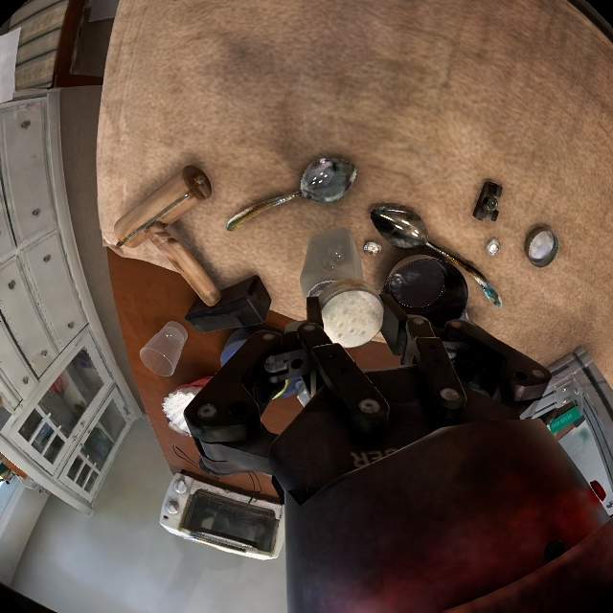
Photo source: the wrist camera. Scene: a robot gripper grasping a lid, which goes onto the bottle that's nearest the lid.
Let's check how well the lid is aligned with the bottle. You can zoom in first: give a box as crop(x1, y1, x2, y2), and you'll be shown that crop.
crop(250, 190, 420, 360)
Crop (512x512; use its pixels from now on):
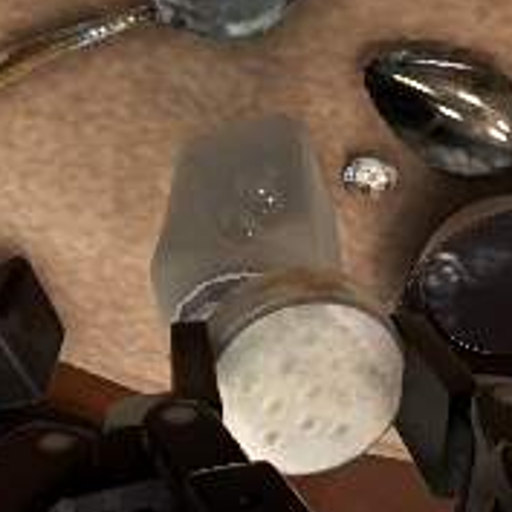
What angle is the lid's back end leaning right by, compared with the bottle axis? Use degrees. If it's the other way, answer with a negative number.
10
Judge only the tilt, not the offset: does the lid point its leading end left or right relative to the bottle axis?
left
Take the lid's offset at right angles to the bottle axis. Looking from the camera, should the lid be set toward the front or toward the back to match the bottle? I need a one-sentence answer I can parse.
It should be set toward the back.
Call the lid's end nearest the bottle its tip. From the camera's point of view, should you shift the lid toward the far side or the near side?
The far side
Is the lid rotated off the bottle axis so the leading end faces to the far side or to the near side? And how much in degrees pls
far side, 4°
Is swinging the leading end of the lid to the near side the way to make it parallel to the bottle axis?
yes
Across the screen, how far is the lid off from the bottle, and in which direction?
10 mm to the right
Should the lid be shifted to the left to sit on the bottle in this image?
Yes
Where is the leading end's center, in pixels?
(294, 352)
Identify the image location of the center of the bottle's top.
(246, 362)
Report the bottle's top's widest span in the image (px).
154 px
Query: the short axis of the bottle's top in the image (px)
124 px
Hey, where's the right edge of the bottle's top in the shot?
(323, 366)
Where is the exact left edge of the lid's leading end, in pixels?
(193, 356)
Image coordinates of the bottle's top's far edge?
(244, 422)
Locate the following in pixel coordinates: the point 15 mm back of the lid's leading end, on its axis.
(308, 391)
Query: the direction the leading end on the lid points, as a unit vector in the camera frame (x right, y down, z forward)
[-0.06, -0.50, 0.86]
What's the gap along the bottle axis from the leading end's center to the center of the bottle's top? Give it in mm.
15 mm
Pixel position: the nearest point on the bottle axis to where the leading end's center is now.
(242, 401)
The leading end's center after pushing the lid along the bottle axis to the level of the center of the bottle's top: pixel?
(294, 314)
